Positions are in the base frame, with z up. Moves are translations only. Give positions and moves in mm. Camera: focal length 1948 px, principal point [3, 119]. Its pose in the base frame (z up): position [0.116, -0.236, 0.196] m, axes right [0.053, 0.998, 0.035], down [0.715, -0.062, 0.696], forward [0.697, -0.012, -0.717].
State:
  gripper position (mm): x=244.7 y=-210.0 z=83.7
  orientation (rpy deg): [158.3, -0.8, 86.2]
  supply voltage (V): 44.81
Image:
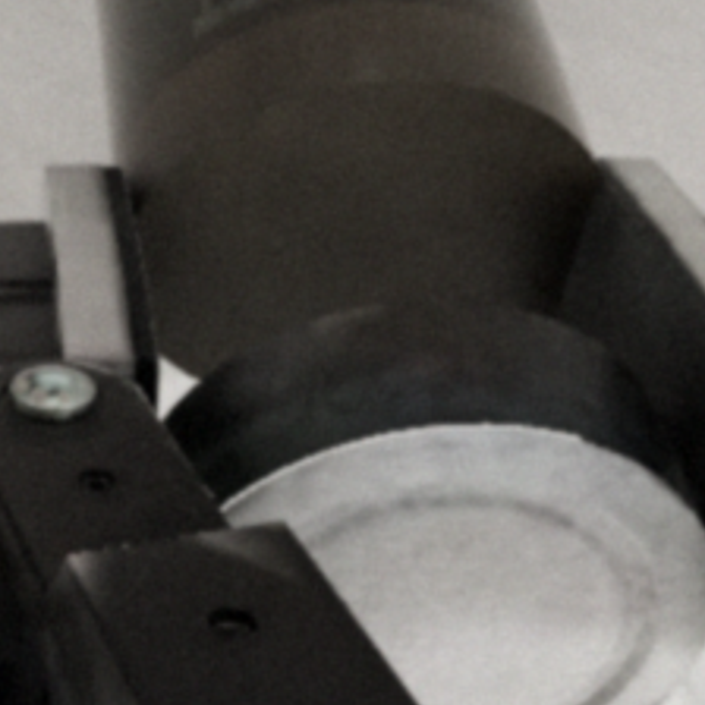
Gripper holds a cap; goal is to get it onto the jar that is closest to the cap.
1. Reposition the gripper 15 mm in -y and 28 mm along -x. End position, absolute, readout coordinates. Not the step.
x=216.7 y=-225.0 z=83.7

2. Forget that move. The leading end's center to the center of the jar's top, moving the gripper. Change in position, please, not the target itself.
x=-2.3 y=1.3 z=-22.2
